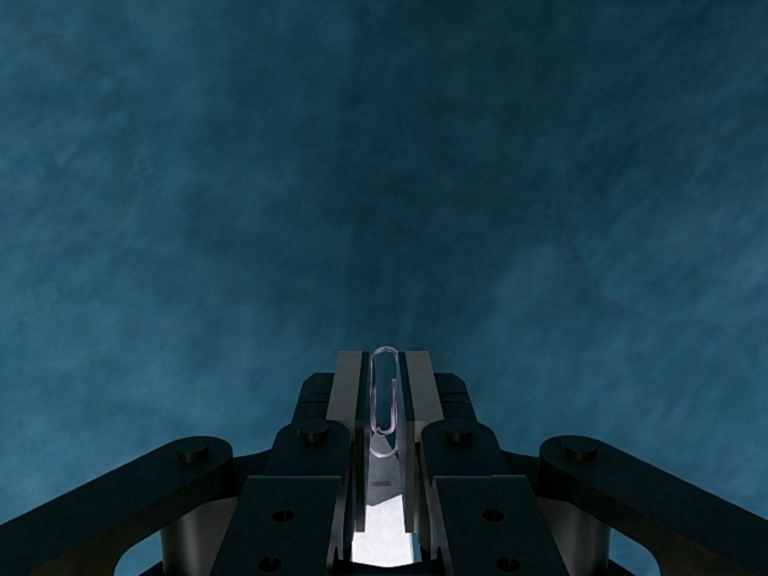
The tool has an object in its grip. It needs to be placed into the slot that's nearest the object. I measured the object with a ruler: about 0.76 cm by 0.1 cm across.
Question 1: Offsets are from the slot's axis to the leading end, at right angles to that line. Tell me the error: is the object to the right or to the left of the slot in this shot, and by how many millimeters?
To the right, 2.8 millimeters
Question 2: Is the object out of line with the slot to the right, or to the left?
right
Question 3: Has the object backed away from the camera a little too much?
Yes
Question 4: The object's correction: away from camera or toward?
Toward the camera.
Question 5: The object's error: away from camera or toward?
Away from the camera.
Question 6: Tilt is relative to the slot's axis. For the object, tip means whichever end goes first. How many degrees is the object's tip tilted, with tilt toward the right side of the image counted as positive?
-5°
